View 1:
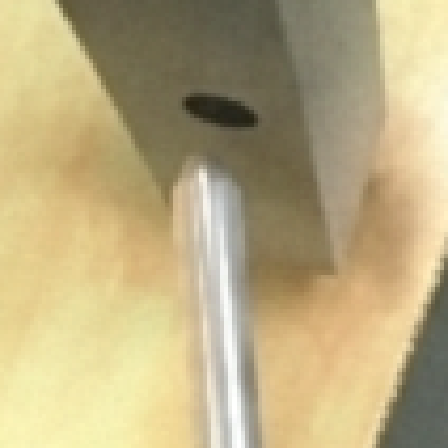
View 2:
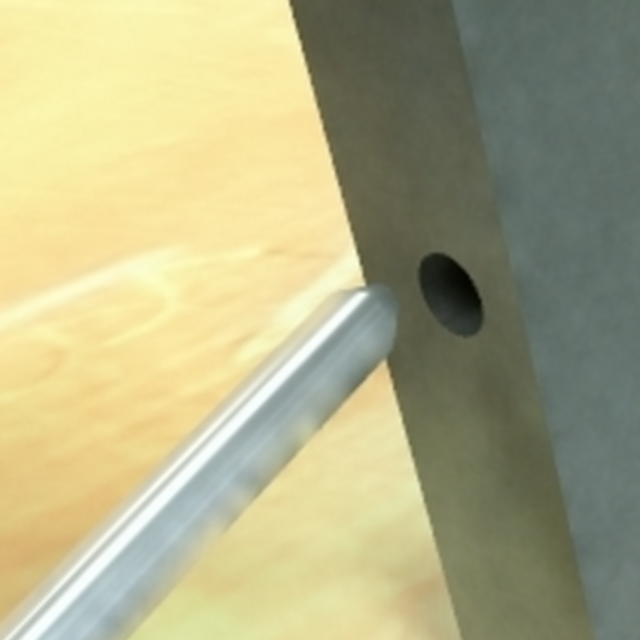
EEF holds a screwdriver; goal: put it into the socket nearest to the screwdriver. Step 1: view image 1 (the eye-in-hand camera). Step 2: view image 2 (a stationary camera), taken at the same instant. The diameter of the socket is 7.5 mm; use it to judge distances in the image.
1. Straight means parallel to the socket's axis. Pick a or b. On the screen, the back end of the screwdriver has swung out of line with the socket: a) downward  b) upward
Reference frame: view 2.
a

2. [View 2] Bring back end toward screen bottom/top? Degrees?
Toward screen top, 11°

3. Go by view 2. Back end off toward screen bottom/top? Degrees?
Toward screen bottom, 11°

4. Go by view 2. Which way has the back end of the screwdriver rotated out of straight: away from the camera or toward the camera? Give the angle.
Toward the camera, 15°

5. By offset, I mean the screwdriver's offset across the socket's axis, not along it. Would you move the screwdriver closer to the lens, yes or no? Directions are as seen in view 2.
No

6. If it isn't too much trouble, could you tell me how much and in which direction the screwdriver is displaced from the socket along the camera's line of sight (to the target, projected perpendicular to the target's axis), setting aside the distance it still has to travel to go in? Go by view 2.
1.9 mm toward the camera

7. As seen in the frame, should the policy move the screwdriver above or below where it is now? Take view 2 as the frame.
Below

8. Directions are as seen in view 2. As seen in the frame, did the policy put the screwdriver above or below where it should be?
Above

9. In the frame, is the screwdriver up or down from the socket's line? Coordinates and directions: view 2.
It's up from the line in the frame.
